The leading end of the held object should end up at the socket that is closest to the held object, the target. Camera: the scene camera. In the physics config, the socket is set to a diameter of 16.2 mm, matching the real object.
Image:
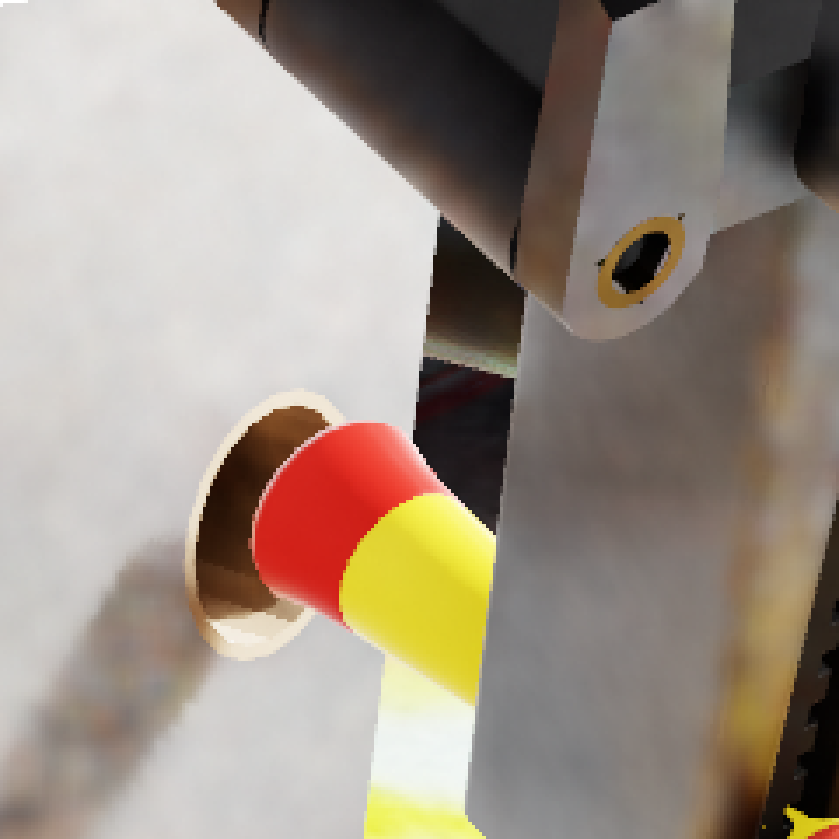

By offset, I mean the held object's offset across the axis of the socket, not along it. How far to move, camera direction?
2 mm away from the camera.

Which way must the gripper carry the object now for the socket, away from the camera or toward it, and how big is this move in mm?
Away from the camera, 2 mm.

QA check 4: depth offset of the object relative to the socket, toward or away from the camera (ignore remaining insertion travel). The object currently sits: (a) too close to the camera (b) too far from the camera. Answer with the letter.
a

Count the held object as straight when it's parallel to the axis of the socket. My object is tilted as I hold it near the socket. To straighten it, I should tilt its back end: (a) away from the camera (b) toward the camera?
a

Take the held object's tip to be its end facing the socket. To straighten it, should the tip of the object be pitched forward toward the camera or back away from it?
The tip should be pitched forward toward the camera.

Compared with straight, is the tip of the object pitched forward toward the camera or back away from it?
The tip is pitched back away from the camera.

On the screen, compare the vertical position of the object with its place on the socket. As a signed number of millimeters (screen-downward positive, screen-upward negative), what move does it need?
+3 mm

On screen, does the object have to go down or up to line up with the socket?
Down

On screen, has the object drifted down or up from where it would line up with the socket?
Up

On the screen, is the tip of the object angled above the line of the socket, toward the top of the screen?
Yes

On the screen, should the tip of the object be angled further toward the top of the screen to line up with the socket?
No

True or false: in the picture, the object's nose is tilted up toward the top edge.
True
